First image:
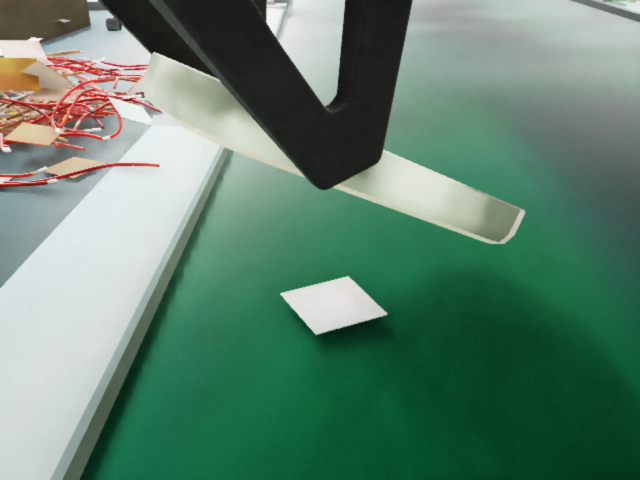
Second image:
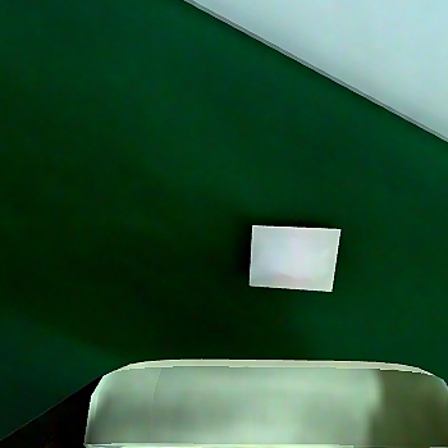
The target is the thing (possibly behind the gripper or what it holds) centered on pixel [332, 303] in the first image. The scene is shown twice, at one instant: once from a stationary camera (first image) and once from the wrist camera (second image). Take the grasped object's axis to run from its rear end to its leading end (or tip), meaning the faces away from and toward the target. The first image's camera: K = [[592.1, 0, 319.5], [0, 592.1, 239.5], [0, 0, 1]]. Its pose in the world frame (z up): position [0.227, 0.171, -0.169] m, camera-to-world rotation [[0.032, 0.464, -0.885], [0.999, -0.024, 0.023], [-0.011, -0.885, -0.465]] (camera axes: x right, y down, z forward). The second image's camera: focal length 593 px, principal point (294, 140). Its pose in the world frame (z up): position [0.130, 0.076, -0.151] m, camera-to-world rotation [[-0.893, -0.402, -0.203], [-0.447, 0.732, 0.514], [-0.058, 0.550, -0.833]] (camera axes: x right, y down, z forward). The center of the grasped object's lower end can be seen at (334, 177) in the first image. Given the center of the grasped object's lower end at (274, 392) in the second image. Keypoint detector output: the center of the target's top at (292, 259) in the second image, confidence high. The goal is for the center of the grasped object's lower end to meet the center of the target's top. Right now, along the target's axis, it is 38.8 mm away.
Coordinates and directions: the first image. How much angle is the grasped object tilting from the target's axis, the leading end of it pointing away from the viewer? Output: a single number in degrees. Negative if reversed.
-17
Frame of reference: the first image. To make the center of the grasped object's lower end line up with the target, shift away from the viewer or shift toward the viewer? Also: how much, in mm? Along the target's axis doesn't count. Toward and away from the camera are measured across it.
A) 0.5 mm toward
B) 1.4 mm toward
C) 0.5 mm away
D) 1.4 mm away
D
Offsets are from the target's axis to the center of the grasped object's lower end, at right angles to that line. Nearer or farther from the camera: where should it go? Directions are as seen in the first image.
farther
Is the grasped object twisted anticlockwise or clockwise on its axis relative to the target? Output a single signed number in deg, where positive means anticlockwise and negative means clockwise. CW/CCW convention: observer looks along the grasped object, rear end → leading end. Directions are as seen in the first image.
0
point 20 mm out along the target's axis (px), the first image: (332, 240)
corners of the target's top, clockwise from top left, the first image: (280, 293), (348, 275), (388, 313), (314, 335)
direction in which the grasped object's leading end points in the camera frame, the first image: [-0.39, 0.91, 0.18]
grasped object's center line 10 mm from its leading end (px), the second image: (273, 446)
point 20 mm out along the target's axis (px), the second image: (287, 320)
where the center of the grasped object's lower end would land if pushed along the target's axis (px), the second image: (287, 258)
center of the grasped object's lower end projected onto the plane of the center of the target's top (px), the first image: (334, 305)
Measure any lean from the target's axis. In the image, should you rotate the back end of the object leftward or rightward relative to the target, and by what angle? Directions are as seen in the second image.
Leftward, 4°
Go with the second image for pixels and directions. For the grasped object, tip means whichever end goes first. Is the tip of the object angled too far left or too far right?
Too far left
